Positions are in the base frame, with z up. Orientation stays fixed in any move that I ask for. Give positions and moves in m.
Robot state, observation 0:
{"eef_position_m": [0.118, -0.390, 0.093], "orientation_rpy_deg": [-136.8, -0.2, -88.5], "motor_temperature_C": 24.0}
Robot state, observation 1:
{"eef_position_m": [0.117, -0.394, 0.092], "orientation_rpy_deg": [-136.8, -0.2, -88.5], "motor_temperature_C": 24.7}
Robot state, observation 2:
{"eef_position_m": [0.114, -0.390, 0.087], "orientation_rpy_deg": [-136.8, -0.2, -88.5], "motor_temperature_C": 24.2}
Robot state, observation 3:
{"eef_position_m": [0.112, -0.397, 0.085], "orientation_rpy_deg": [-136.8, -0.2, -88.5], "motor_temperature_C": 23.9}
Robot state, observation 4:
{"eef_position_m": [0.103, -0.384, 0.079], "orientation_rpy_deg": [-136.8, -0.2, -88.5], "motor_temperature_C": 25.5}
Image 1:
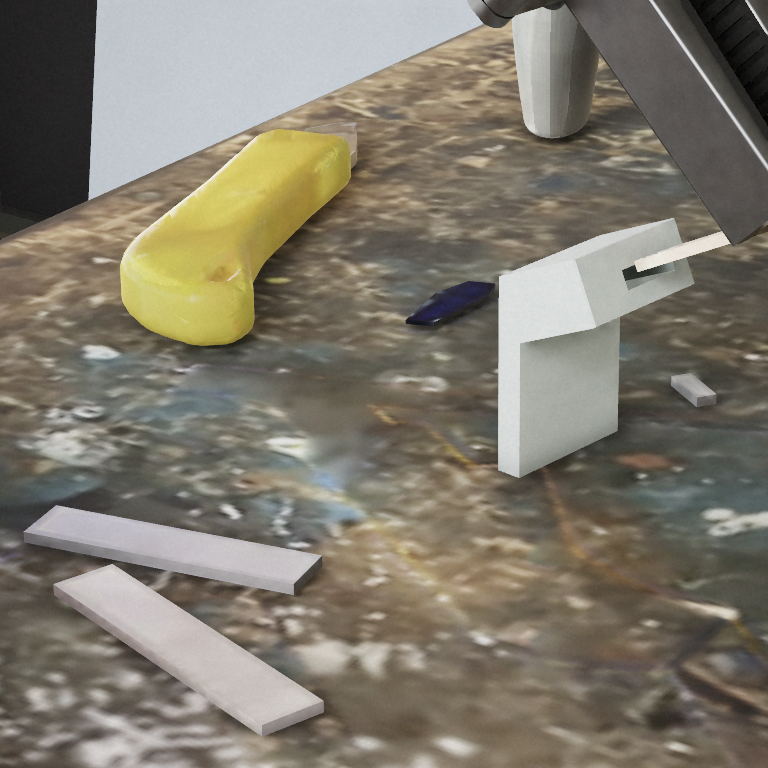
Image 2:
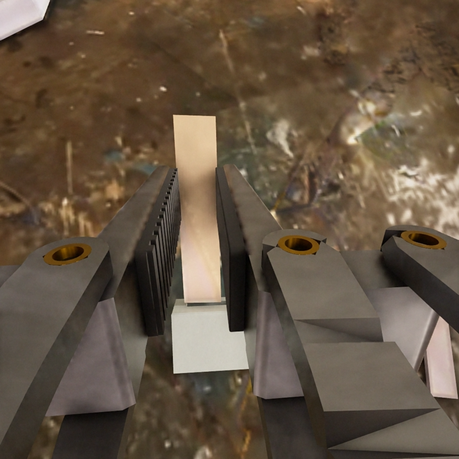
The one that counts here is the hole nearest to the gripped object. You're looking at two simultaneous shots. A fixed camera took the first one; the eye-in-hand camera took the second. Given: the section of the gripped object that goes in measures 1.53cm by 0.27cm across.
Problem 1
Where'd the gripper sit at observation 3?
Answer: [0.112, -0.397, 0.085]

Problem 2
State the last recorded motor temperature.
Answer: 25.5 C
